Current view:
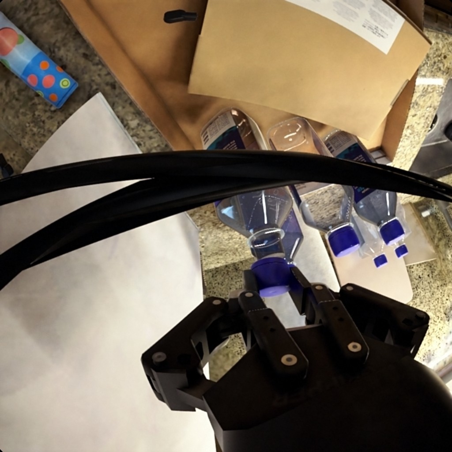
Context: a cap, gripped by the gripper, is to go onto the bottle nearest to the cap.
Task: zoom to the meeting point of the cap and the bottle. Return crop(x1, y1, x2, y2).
crop(230, 220, 330, 320)
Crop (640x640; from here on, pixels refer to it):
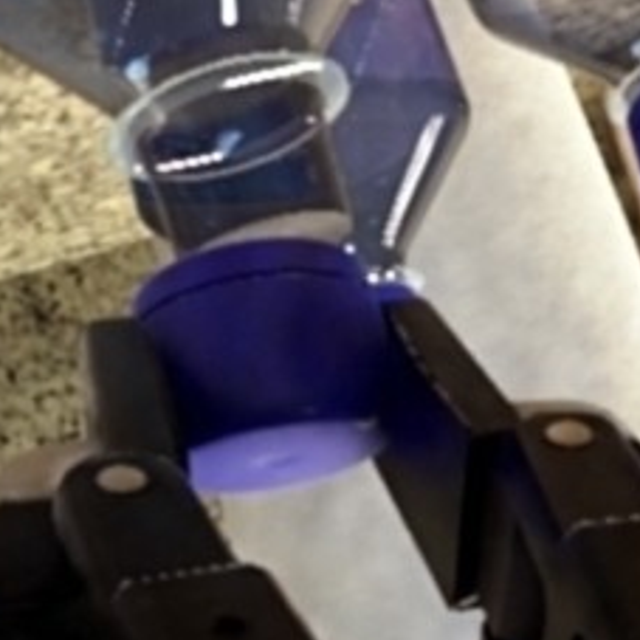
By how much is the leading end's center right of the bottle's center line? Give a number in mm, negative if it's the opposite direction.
-3
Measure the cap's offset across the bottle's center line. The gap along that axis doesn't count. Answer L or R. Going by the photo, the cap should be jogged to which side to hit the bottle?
R
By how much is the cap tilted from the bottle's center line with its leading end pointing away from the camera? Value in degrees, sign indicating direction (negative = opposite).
7
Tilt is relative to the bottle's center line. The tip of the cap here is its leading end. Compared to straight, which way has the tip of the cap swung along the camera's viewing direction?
Away from the camera
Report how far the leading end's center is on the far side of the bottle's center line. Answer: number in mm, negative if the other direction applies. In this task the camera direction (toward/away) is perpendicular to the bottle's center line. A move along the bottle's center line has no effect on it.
-6
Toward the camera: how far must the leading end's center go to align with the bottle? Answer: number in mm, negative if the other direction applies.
-6
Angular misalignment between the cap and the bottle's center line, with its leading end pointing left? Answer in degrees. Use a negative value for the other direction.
-6
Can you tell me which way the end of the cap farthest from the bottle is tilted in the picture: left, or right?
Left
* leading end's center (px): [248, 289]
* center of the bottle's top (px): [266, 250]
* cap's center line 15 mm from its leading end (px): [266, 405]
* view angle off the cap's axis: 67 degrees
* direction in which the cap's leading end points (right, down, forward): [-0.05, -0.82, 0.57]
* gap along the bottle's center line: 6 mm
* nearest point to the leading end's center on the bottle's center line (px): [279, 294]
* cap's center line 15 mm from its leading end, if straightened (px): [281, 406]
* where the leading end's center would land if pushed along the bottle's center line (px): [235, 243]
